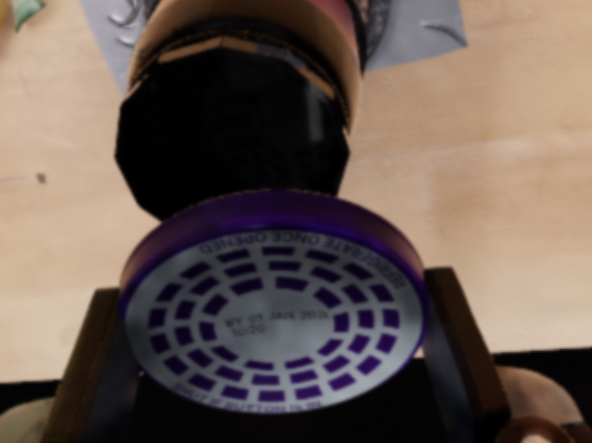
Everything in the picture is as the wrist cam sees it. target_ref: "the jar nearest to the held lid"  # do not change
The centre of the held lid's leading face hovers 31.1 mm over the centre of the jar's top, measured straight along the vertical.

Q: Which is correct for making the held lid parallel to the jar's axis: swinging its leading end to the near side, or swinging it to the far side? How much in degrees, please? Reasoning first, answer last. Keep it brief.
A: Leading end at (274, 298)
10 mm back along its center line: (274, 339)
If it were straight, that would be at (271, 334)
The difference has a component of 5.1 px to the far side
At about 3.51 px/mm, that's 5.1 / 3.51 = 1.5 mm
Its tail end leans asin(1.5 / 10) = 9° that way, so its leading end points to the near side
Final answer: 9° to the far side

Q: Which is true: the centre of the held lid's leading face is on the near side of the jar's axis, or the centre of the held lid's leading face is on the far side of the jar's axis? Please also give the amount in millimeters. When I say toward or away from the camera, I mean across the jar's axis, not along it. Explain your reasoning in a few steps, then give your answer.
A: Leading end at (274, 298), jar at (230, 156)
Gap along the axis ≈ 31.1 mm
Pushed straight on, it lands at (280, 211)
Its miss has a component of 48.3 px to the far side
Scale that way ≈ 3.18 px/mm
Offset = 48.3 / 3.18 = 15.2 mm
Final answer: 15.2 mm to the far side

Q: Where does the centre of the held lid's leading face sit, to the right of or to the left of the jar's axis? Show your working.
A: Leading end at (274, 298), jar at (230, 156)
Gap along the axis ≈ 31.1 mm
Pushed straight on, it lands at (280, 211)
Its miss has a component of 55.8 px right
Scale that way ≈ 3.83 px/mm
Offset = 55.8 / 3.83 = 14.6 mm
Final answer: Right

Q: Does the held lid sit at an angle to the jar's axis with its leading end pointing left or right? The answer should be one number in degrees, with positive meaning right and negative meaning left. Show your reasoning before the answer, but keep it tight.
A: Leading end at (274, 298)
10 mm back along its center line: (274, 339)
If it were straight, that would be at (271, 334)
The difference has a component of 4.2 px right
At about 4.81 px/mm, that's 4.2 / 4.81 = 0.9 mm
Its tail end leans asin(0.9 / 10) = 5° that way, so its leading end points left
Final answer: -5

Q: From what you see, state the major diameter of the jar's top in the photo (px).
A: 235

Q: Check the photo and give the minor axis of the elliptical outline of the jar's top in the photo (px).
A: 197

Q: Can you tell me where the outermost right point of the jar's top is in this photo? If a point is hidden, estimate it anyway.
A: (348, 171)

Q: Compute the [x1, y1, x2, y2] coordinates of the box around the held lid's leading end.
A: [119, 187, 425, 382]

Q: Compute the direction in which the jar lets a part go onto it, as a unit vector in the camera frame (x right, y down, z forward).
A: [0.03, -0.42, 0.91]

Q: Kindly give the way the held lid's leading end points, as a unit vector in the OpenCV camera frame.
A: [-0.03, -0.56, 0.83]

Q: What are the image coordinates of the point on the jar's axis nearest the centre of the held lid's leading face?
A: (214, 236)

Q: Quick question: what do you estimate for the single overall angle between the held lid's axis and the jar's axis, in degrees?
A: 10
